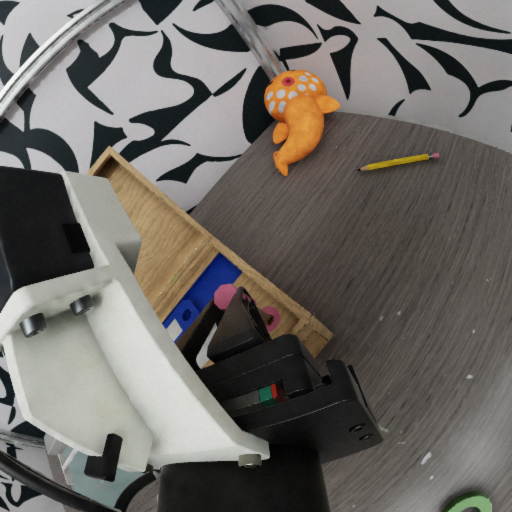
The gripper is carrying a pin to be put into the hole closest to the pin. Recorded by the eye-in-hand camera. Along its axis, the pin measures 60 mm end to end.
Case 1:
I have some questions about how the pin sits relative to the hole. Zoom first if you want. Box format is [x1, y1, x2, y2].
[230, 260, 330, 360]
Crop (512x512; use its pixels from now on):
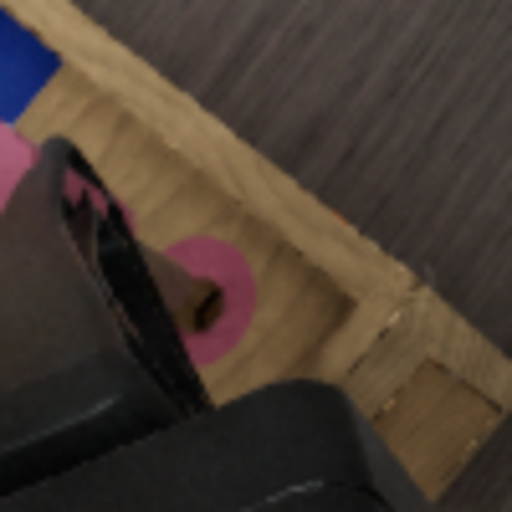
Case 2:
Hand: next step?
Swing the pin's rear end 6.4° away from the camera, pivoting on its leading end. Move the pin 2.8 mm away from the camera. Then slide it straight in.
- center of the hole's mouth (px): (192, 301)
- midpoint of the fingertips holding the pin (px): (36, 202)
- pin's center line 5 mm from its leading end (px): (163, 284)
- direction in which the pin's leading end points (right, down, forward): [0.40, 0.40, 0.82]
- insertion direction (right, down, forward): [0.48, 0.46, 0.75]
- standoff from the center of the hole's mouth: 10.8 mm
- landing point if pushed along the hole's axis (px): (206, 308)
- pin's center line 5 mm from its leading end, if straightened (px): (161, 281)
